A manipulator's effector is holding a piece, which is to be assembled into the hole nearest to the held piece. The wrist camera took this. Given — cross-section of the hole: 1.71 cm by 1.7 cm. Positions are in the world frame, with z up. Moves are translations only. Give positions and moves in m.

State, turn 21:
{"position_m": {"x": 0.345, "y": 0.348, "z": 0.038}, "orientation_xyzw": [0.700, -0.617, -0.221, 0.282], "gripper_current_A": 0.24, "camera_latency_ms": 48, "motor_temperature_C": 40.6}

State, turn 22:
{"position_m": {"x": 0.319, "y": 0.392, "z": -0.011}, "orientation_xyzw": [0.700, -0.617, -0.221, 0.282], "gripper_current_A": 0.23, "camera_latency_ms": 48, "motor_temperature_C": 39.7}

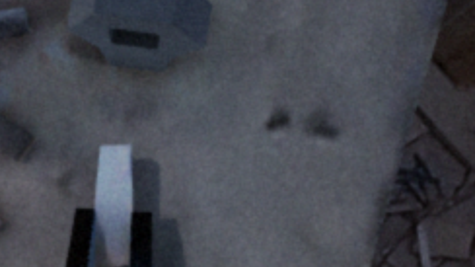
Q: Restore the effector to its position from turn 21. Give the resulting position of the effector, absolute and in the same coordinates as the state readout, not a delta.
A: {"x": 0.345, "y": 0.348, "z": 0.038}
